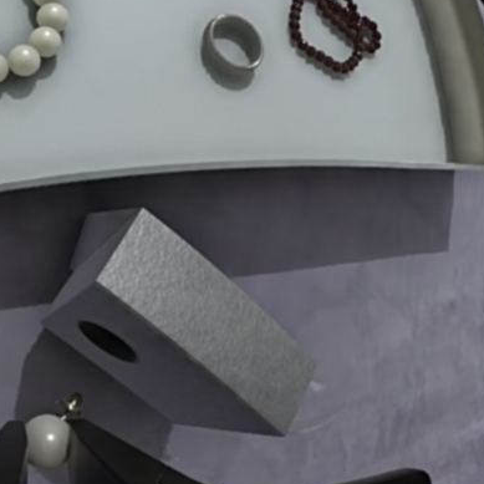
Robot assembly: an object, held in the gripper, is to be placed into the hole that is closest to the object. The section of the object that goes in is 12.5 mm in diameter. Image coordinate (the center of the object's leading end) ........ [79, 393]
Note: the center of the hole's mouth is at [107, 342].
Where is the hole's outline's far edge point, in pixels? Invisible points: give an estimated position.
[102, 349]
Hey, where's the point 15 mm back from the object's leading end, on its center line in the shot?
[44, 445]
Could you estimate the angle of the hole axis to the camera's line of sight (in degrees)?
74
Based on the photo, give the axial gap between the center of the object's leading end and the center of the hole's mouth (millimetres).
14
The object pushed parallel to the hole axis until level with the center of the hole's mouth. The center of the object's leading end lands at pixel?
[110, 345]
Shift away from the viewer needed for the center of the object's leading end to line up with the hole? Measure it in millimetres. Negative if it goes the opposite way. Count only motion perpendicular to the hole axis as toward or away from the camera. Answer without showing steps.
-1
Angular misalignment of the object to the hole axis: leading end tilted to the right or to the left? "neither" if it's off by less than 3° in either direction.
neither
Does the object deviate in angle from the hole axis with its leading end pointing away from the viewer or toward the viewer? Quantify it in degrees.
6° away
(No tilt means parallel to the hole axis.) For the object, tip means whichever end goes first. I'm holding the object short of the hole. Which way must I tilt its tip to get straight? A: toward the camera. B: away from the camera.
A
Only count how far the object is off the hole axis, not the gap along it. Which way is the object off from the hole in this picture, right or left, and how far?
Right, 1 mm
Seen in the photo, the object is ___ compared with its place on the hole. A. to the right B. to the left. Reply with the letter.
A
